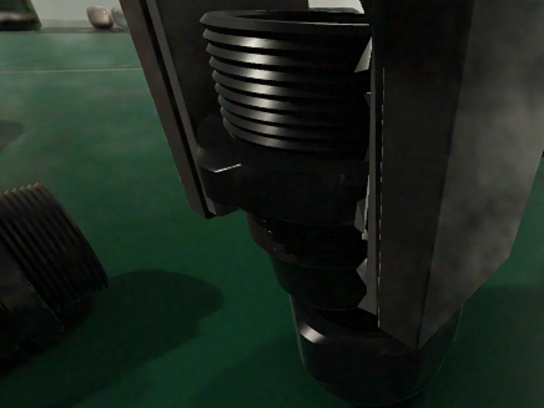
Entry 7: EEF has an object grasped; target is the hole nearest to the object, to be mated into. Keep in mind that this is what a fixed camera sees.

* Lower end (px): (343, 277)
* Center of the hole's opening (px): (375, 276)
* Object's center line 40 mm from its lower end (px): (331, 63)
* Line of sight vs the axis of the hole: 51 degrees
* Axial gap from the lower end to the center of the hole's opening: 3.7 mm
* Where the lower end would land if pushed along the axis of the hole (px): (343, 290)
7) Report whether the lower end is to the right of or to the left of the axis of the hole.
Left
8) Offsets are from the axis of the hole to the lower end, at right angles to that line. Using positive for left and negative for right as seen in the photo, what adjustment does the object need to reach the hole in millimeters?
-7.0 mm
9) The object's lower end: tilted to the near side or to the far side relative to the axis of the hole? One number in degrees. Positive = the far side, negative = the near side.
-1
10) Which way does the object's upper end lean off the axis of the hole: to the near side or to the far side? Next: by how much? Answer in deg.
Far side, 1 degree
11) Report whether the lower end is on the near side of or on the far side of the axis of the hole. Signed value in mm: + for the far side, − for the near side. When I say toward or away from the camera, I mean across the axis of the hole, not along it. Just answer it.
-4.8
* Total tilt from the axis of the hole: 1 degree
